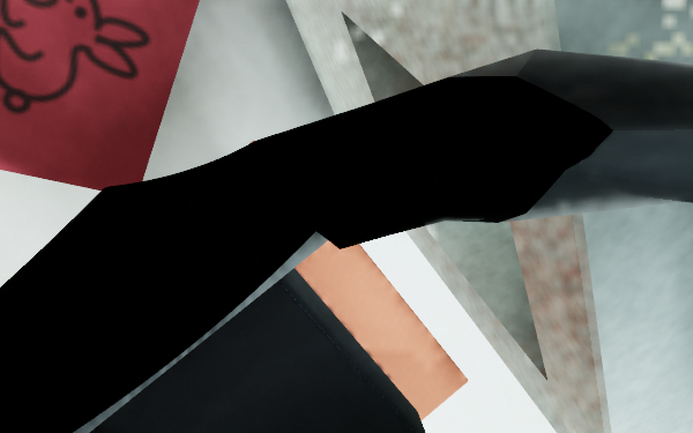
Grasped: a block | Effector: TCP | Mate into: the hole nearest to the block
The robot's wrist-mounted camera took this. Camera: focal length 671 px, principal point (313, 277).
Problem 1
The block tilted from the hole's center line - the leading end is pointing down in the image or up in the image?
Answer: Up
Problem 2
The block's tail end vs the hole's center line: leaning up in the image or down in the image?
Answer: Down
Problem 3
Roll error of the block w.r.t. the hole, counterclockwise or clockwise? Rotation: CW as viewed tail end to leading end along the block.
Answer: Counterclockwise
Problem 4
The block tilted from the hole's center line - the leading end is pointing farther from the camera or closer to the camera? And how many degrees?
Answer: Farther, 0.4 degrees
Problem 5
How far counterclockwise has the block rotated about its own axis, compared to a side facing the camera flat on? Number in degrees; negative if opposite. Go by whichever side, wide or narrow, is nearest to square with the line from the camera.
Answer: -23.9
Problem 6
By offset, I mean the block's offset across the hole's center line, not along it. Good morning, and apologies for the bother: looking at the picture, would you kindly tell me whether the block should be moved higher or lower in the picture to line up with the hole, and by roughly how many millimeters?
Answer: Higher, by 1 mm
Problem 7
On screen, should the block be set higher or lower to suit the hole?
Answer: higher
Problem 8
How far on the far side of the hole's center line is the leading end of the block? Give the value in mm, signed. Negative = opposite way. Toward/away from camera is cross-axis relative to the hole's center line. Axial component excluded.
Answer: 24
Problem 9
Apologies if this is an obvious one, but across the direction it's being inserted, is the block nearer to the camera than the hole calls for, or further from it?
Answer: further
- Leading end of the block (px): (351, 248)
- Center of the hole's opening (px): (442, 193)
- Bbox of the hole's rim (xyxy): [340, 10, 548, 382]
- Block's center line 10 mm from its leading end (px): (314, 281)
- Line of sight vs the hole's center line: 78.2 degrees
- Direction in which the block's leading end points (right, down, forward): [0.76, -0.65, -0.01]
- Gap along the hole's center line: 16 mm
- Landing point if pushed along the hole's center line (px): (423, 209)
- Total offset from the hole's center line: 24 mm
